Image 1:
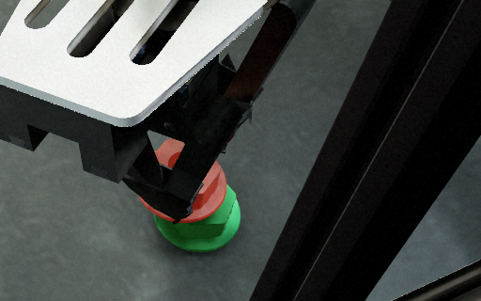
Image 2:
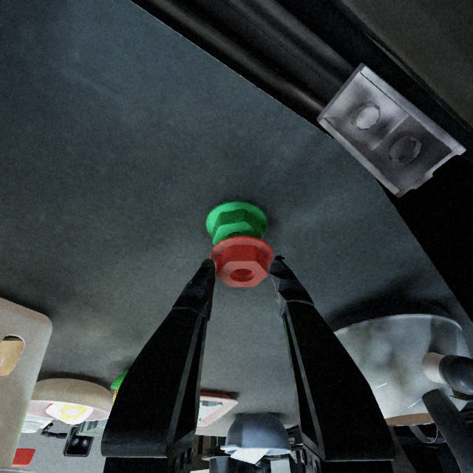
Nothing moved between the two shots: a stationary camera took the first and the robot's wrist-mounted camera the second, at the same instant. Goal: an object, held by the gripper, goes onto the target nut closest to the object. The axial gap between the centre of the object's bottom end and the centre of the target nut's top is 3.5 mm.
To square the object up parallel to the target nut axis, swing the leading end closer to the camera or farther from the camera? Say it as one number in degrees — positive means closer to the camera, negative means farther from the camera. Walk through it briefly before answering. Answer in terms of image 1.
If it were straight, the object would be seen about 33° from end-on
It's seen about 35° from end-on
Its back end leans 35 - 33 = 2° farther from the camera, so its leading end points closer to the camera
=> -2
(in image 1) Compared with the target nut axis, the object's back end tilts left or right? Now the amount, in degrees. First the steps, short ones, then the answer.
Leading end at (181, 184)
10 mm back along its center line: (184, 169)
If it were straight, that would be at (185, 170)
The difference has a component of 1.3 px left
At about 2.73 px/mm, that's 1.3 / 2.73 = 0.5 mm
Its back end leans asin(0.5 / 10) = 3° that way, so its leading end points right
=> left, 3 degrees
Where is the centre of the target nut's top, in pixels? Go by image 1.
(202, 197)
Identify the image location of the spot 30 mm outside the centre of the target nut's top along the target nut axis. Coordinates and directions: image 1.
(216, 152)
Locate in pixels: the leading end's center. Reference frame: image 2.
(241, 255)
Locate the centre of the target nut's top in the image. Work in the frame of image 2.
(237, 240)
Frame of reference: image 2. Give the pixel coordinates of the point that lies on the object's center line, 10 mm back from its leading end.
(242, 270)
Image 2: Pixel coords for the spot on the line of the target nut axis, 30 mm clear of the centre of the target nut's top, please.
(237, 288)
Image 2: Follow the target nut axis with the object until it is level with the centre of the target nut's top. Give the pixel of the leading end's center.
(241, 250)
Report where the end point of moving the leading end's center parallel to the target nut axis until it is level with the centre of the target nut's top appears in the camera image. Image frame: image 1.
(179, 189)
